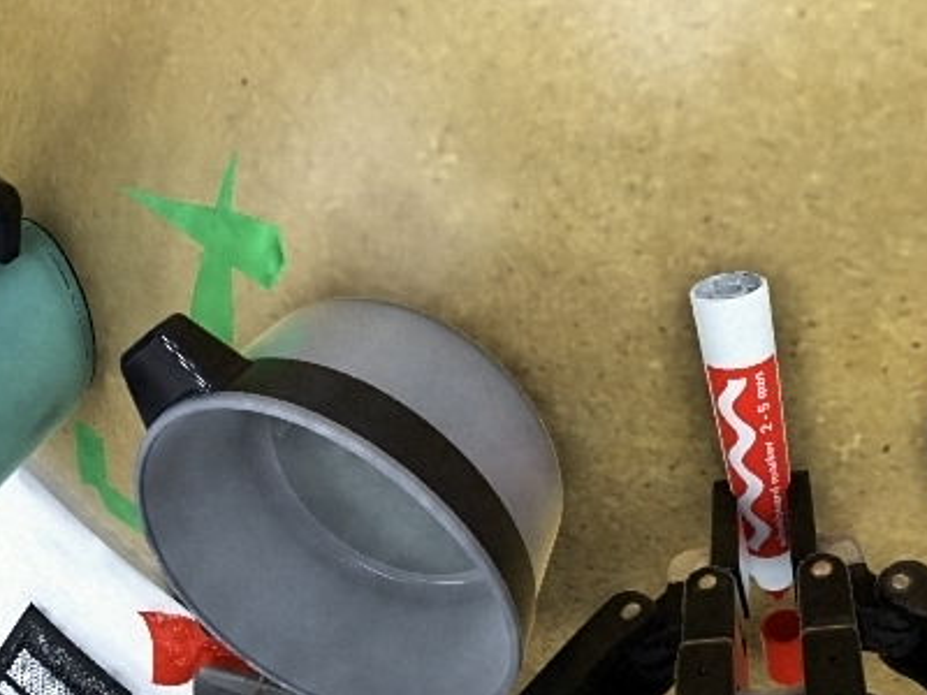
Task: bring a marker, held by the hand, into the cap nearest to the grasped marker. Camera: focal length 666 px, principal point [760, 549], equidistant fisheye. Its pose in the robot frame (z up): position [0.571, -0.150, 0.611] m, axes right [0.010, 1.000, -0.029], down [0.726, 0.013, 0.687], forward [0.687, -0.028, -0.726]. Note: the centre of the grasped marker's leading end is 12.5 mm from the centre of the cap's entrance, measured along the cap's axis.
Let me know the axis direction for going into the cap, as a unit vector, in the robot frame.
[0.99, 0.12, 0.00]

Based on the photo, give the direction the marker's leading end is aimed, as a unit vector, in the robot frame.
[0.99, 0.11, -0.02]
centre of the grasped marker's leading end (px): [778, 596]
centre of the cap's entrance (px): [784, 626]
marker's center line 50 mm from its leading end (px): [759, 478]
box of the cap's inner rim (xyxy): [764, 611, 803, 641]
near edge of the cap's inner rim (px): [786, 641]
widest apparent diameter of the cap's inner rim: 39 px
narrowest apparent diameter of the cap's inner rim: 30 px
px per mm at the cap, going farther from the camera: 2.2
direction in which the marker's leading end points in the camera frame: [0.13, 0.71, 0.70]
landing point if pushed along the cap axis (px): [782, 621]
